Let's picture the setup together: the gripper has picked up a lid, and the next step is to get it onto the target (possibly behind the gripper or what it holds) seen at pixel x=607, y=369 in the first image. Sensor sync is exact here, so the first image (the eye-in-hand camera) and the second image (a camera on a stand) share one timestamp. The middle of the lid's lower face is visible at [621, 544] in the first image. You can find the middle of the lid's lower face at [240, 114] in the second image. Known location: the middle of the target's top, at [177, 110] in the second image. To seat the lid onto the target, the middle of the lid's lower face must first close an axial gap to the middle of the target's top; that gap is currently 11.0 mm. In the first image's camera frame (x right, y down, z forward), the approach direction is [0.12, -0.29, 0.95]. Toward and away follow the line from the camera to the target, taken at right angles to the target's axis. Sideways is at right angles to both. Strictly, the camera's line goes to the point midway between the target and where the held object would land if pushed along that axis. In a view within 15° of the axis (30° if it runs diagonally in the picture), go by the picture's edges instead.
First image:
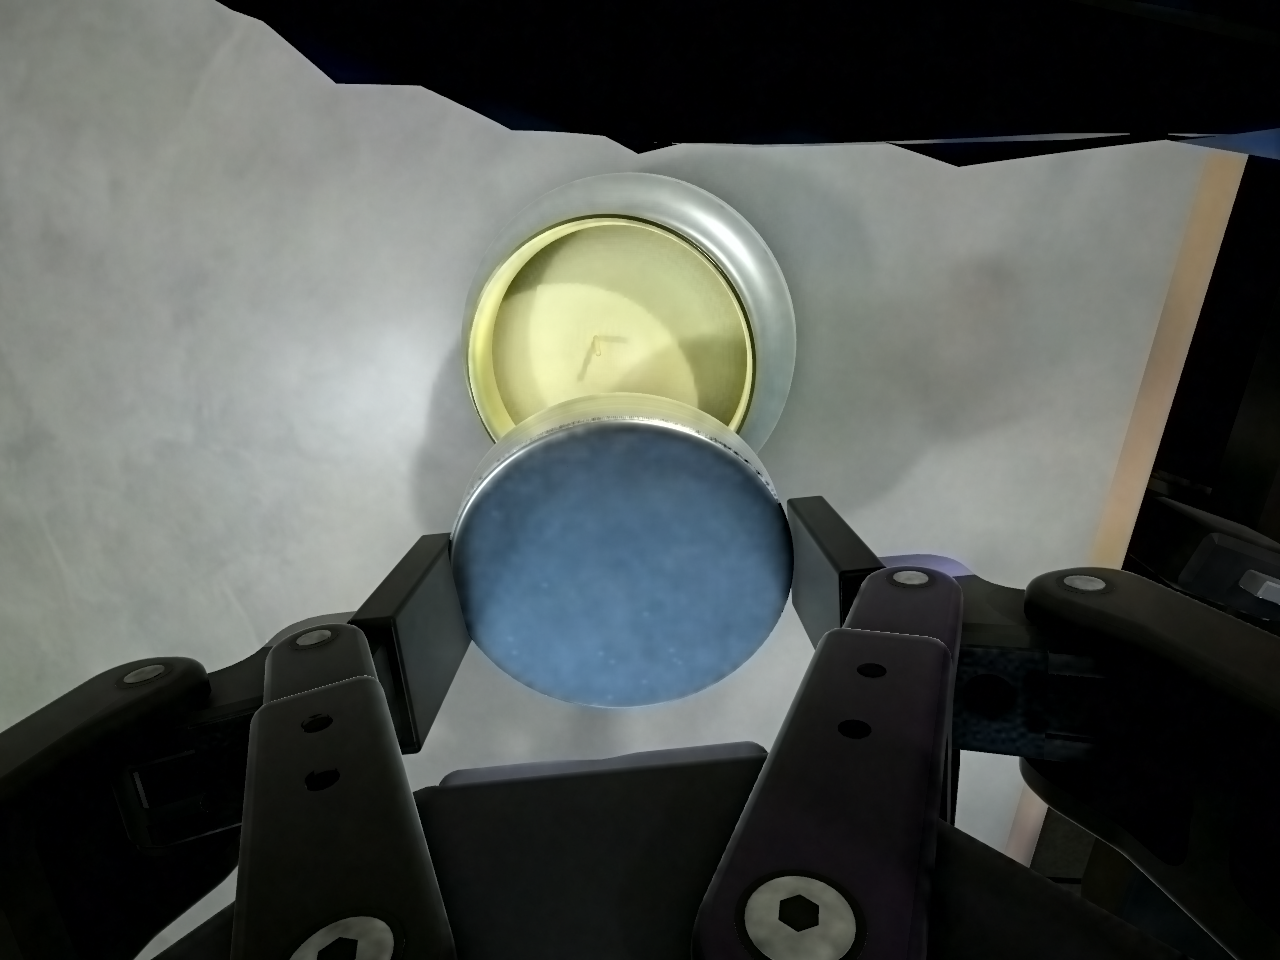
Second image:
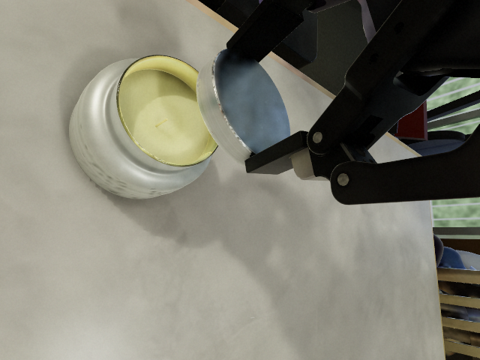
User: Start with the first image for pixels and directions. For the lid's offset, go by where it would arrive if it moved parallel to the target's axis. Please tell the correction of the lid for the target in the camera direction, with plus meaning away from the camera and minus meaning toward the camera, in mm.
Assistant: -27 mm
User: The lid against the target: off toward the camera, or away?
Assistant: away
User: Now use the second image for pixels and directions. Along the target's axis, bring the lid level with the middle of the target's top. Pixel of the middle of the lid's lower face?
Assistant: [228, 120]
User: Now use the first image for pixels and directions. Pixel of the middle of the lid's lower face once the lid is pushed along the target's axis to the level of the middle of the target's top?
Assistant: [628, 524]
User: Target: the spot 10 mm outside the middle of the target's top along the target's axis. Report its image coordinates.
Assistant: [599, 377]
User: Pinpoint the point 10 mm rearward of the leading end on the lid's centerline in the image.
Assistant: [622, 572]
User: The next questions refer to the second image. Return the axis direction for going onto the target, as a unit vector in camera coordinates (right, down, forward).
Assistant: [-0.63, 0.14, 0.76]
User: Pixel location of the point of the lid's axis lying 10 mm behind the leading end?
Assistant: [254, 106]
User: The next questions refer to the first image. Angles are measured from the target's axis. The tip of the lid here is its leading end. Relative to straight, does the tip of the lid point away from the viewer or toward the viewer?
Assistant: toward
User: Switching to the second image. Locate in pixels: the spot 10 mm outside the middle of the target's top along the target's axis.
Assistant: [186, 103]
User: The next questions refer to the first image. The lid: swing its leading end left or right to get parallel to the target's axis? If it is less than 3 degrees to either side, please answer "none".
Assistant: Right
